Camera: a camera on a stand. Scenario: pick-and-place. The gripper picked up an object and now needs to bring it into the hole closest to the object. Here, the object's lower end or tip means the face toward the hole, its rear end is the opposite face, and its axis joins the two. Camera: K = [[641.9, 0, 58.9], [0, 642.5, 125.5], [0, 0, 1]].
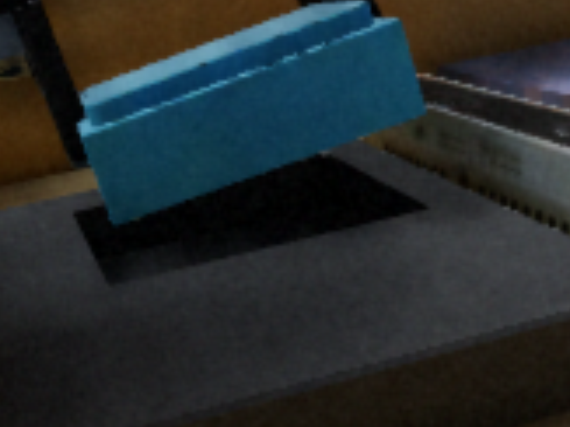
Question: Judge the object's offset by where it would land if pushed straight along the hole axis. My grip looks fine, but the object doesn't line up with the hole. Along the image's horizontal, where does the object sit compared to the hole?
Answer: To the right of it.
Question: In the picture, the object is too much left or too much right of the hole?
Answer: Too much right
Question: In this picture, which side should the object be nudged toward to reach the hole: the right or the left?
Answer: It should be nudged toward the left.
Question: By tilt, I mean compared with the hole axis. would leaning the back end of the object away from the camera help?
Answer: no
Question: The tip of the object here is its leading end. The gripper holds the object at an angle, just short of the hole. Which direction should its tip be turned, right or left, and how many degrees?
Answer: Left, 12 degrees
